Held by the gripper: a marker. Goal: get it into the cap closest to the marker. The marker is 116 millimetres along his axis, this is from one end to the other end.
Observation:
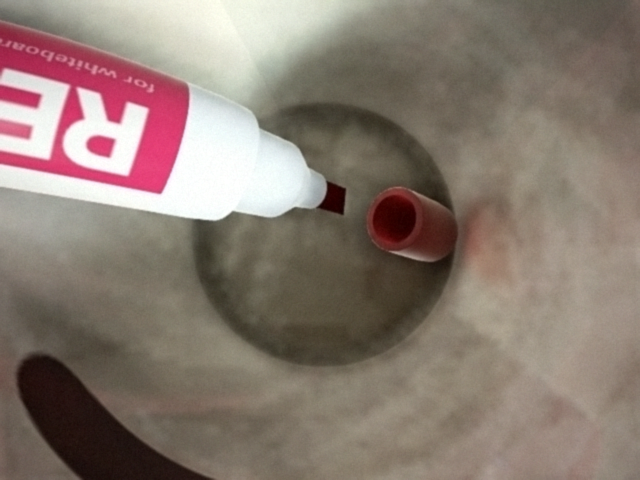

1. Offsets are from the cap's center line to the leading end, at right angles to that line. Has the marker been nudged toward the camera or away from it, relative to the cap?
Toward it

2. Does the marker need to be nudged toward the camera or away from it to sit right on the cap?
Away from it

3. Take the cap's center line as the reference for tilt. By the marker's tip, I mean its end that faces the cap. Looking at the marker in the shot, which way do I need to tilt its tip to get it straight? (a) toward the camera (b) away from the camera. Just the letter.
b

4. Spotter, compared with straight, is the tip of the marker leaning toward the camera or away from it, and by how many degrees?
Toward the camera, 2°
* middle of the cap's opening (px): (393, 218)
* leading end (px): (340, 203)
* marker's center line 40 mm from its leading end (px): (112, 136)
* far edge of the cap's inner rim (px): (374, 211)
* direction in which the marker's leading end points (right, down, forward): [0.67, 0.12, 0.73]
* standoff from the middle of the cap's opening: 25.5 mm
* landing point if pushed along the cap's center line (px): (402, 224)
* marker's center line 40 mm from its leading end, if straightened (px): (114, 135)
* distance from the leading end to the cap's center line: 2.9 mm
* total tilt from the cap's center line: 2°
